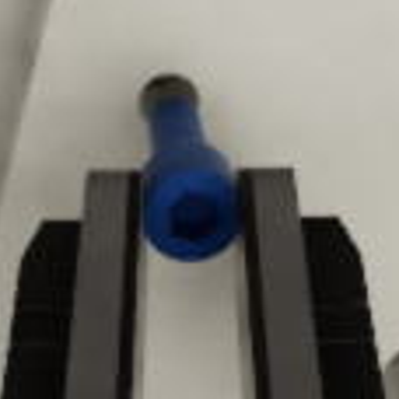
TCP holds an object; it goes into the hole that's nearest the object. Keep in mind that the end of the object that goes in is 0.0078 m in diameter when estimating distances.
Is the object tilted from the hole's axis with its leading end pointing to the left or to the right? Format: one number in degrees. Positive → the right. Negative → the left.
0
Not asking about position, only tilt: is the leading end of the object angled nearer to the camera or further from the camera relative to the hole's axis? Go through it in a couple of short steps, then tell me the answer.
Leading end at (173, 120)
20 mm back along its center line: (187, 189)
If it were straight, that would be at (191, 203)
The difference has a component of 14.3 px nearer to the camera
At about 6.71 px/mm, that's 14.3 / 6.71 = 2.1 mm
Its back end leans asin(2.1 / 20) = 6° that way, so its leading end points further from the camera
Final answer: further
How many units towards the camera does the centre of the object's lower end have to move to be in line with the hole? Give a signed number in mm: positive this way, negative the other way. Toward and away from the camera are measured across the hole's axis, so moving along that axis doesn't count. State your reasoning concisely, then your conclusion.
Leading end at (173, 120), hole at (168, 102)
Gap along the axis ≈ 2.8 mm
Pushed straight in, it lands at (171, 111)
Its miss has a component of 9.1 px further from the camera
Scale that way ≈ 5.95 px/mm
Offset = 9.1 / 5.95 = 1.5 mm
Final answer: 1.5
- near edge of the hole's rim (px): (162, 76)
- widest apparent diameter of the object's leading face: 54 px
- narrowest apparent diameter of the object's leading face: 49 px
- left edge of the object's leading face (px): (147, 126)
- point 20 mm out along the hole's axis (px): (185, 180)
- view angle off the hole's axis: 30 deg
